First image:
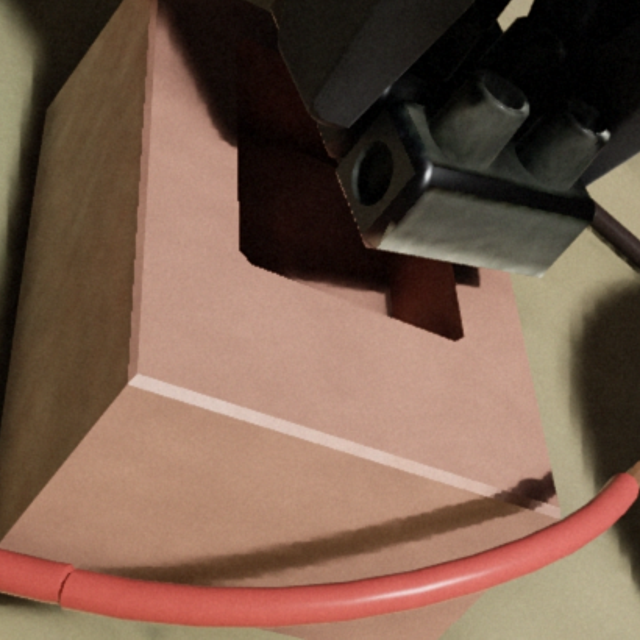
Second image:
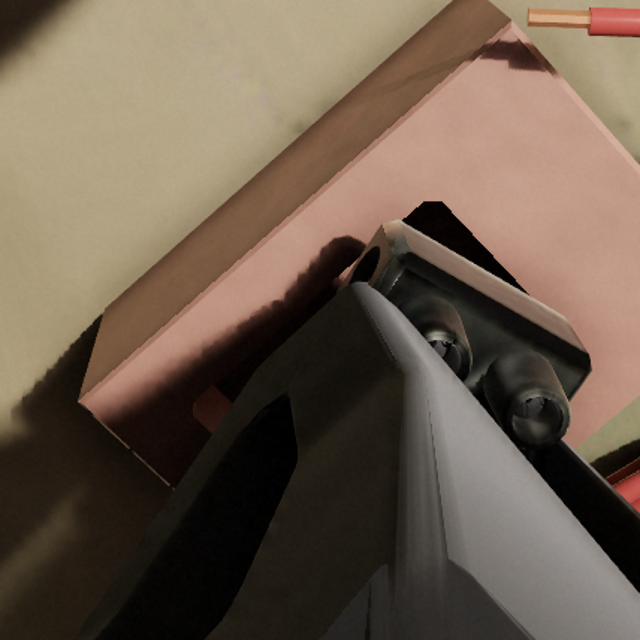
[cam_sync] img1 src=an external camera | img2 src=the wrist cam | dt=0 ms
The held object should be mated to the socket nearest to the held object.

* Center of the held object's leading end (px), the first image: (400, 146)
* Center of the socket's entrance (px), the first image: (345, 183)
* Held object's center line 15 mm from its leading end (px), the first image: (492, 34)
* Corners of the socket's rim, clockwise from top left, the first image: (235, 33), (427, 124), (466, 346), (239, 260)
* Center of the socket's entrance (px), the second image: (384, 378)
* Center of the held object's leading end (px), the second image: (389, 396)
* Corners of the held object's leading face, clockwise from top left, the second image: (386, 209), (571, 317), (392, 570), (209, 476)
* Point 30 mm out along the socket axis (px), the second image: (426, 565)
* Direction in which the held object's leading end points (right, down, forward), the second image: [-0.08, -0.22, 0.97]
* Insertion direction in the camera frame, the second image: [-0.07, -0.21, 0.97]
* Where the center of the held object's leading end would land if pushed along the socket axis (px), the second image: (382, 363)
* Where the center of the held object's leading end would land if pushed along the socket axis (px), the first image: (359, 195)
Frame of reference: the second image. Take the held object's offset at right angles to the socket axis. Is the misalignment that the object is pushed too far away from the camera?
No
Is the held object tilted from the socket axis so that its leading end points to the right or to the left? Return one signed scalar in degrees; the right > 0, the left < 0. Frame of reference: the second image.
-1
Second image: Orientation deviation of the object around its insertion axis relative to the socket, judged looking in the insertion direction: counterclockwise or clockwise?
counterclockwise
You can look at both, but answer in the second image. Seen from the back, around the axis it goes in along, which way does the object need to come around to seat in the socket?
Clockwise
